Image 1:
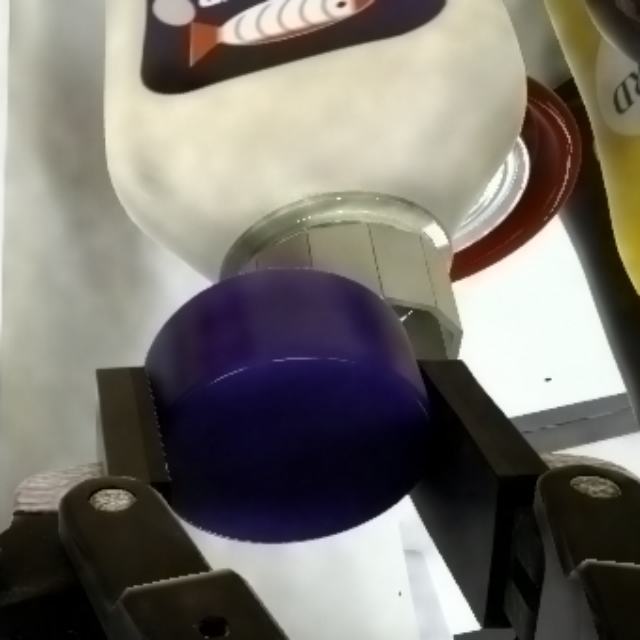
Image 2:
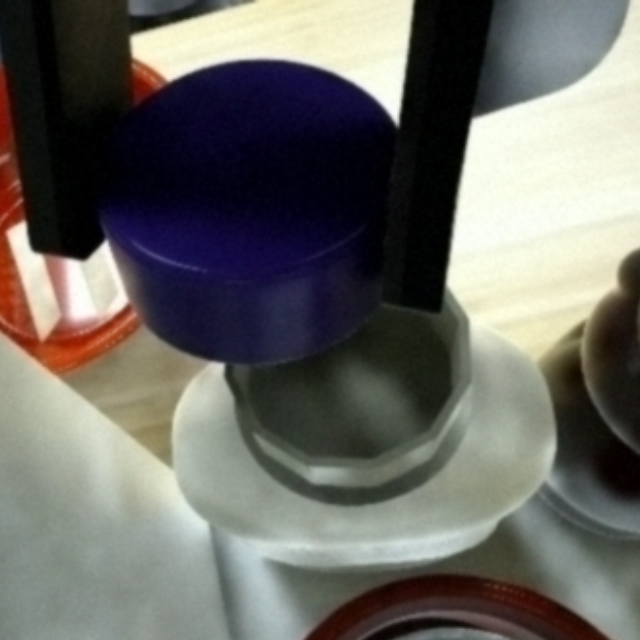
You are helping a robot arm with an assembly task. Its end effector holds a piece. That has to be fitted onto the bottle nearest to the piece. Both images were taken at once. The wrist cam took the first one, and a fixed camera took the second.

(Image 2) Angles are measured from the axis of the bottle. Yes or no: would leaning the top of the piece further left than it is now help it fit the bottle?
yes

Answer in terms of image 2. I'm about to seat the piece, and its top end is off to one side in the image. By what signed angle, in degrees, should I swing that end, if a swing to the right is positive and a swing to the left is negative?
-5.8°

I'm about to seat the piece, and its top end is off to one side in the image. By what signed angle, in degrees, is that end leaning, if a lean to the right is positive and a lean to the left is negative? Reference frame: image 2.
5.8°

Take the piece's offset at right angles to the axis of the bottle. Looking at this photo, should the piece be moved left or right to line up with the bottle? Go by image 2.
It should be moved right.

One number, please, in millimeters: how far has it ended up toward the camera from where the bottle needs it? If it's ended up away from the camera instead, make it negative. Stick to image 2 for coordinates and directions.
-16 mm

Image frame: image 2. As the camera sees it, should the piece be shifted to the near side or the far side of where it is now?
the near side

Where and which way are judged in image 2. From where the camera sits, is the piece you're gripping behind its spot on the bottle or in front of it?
Behind

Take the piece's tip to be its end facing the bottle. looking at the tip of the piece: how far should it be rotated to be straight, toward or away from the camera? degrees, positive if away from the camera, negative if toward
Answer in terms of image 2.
+12.5°
